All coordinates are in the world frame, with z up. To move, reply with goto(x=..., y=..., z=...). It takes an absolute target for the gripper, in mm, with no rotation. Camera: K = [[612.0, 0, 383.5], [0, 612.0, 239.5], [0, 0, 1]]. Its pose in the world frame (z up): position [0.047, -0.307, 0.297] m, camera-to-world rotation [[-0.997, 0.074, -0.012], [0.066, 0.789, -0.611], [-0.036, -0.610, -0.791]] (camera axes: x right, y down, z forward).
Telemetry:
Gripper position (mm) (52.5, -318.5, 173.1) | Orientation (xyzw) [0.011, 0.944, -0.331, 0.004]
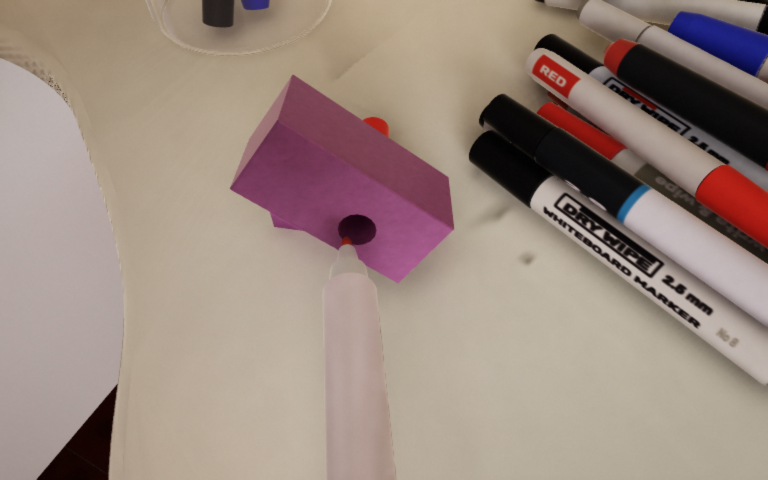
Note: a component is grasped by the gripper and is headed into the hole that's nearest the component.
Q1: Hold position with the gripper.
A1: goto(x=52.5, y=-318.5, z=173.1)

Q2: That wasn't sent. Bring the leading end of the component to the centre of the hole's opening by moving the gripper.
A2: goto(x=49.1, y=-321.8, z=172.4)
